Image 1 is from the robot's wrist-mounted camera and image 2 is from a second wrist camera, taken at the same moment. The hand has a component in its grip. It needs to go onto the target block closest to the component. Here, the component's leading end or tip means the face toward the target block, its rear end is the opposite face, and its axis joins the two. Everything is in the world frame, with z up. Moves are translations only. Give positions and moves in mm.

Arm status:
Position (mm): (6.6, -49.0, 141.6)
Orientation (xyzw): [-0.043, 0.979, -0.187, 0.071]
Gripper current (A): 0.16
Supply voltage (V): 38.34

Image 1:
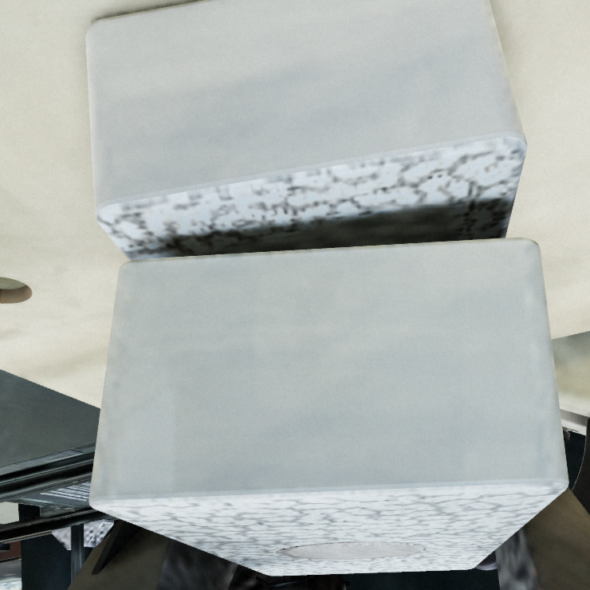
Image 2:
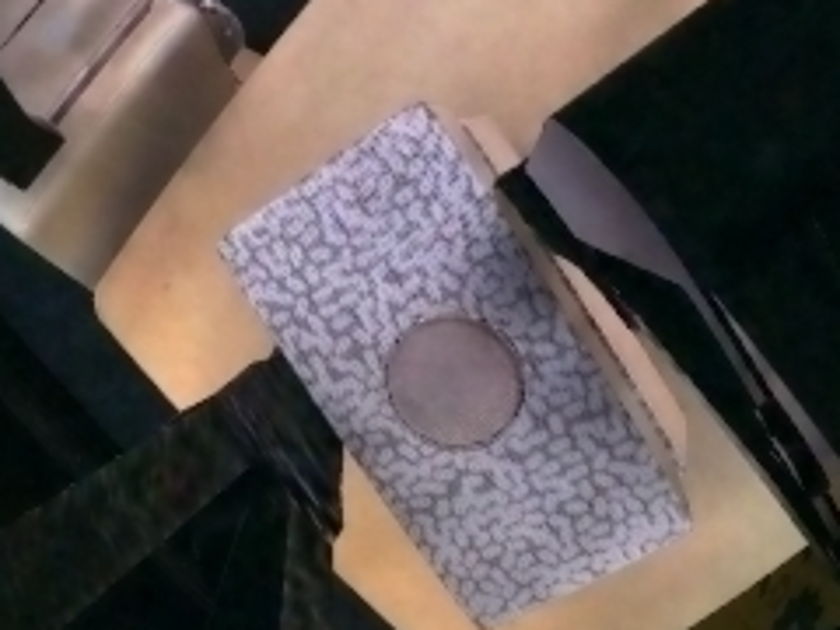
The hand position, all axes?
(6.6, -49.0, 141.6)
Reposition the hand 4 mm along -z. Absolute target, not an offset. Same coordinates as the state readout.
(6.6, -49.0, 137.6)
